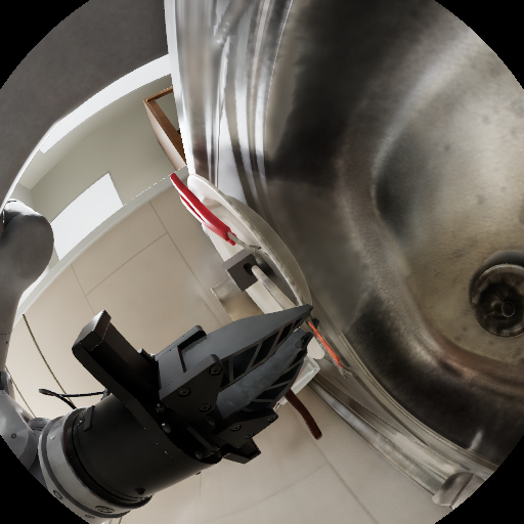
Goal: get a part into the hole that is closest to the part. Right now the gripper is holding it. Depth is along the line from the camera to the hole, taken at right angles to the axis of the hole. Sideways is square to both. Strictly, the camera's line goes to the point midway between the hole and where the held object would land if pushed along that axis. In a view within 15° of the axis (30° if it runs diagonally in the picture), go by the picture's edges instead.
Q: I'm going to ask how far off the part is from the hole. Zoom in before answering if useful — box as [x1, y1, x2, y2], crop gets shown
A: [190, 220, 300, 330]
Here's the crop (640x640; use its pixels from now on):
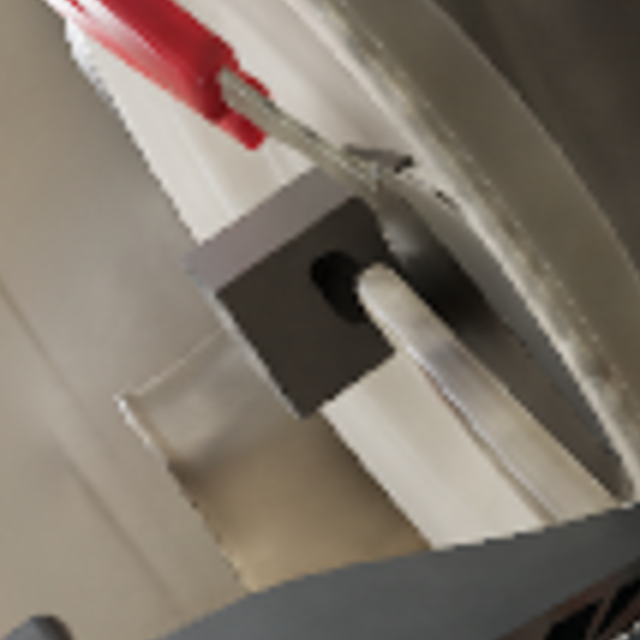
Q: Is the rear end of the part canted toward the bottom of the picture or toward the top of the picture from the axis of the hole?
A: Down
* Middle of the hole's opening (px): [346, 287]
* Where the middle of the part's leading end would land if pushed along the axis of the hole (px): [351, 278]
